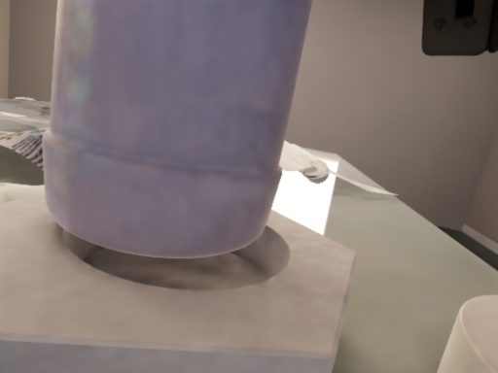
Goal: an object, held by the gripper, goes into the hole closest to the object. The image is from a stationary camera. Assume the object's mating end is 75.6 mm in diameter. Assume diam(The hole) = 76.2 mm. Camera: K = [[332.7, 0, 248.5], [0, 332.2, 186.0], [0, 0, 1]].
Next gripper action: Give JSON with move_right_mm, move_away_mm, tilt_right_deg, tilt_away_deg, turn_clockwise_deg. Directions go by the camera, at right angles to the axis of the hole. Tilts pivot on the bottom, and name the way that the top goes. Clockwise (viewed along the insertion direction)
{"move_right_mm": 8.1, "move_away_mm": -3.0, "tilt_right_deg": 0, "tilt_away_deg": 0, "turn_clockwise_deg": 0}

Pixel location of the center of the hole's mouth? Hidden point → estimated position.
[184, 231]

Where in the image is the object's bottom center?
[163, 217]

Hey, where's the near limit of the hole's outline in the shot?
[181, 289]

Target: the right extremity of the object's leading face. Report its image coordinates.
[255, 228]

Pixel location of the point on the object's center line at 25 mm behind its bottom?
[173, 148]

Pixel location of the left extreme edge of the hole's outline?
[69, 218]

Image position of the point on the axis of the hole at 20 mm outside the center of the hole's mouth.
[193, 177]

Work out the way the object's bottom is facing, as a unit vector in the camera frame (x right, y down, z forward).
[-0.19, 0.96, 0.22]

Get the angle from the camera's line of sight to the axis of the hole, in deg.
68

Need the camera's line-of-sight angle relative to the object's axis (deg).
70

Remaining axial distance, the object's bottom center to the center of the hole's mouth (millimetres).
3.3 mm

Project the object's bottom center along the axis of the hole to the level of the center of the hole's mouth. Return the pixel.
[162, 225]
